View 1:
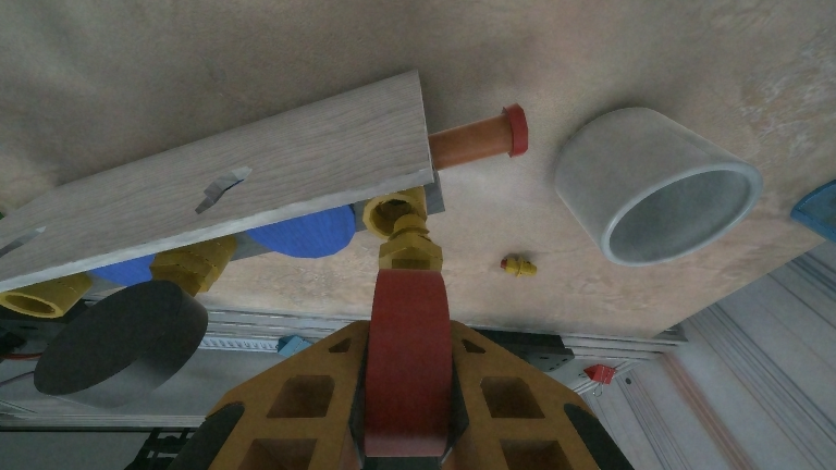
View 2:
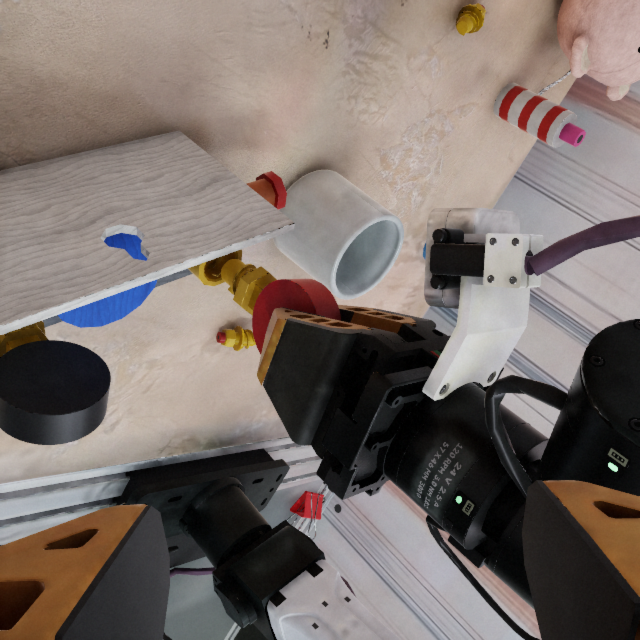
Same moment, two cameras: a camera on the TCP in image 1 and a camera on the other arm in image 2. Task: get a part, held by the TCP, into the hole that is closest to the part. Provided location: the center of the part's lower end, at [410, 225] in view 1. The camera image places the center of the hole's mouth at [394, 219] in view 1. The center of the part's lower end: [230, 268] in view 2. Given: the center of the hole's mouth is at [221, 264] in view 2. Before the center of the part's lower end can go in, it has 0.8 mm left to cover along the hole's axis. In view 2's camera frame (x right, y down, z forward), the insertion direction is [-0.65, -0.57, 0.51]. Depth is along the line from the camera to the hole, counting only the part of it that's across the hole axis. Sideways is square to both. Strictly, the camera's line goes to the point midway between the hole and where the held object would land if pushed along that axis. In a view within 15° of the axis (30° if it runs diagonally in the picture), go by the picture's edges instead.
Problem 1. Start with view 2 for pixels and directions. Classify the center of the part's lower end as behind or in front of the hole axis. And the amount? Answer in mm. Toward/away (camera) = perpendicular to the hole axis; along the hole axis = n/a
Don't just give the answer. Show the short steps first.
View 2: leading end at [230, 268], hole at [221, 264]
View 1: leading end at [410, 225], hole at [394, 219]
Let g be the gap along the axis, d the offset away from view 2's camera, and s the offset downward in view 2
s ≈ -1.6 mm
In view 2 it looks 5.5 mm out along the axis: 0.77 g + 0.64 d = 5.5
In view 1 it looks 7.3 mm across the axis (right is positive): 0.86 d - 0.51 s = 7.3
Solving: g = 0.9 mm, d = 7.5 mm
So: 7.5 mm behind
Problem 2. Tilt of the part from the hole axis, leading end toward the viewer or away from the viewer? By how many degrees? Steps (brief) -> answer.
If it were straight, the part would be seen about 51° from end-on
It's seen about 49° from end-on
Its tail end leans 51 - 49 = 2° toward the viewer, so its leading end points away from the viewer
So: 2° away
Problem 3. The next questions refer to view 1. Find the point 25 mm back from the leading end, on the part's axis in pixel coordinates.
[410, 264]
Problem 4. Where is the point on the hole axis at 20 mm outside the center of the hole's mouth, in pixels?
[393, 251]
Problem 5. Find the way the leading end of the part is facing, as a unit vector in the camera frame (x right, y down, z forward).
[-0.02, -0.65, 0.76]
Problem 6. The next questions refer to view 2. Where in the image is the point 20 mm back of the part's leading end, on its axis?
[251, 286]
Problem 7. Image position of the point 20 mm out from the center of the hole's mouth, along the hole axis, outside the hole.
[242, 283]
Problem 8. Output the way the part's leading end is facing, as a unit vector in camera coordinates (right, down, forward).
[-0.65, -0.53, 0.54]
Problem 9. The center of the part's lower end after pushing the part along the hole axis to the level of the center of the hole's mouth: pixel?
[229, 268]
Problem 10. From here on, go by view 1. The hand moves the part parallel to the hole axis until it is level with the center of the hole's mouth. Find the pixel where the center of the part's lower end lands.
[410, 224]
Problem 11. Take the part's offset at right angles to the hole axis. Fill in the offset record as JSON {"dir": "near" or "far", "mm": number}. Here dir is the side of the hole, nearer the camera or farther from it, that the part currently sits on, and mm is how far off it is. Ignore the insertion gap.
{"dir": "far", "mm": 2.8}
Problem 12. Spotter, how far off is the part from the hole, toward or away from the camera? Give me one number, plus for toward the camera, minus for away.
-2.8 mm
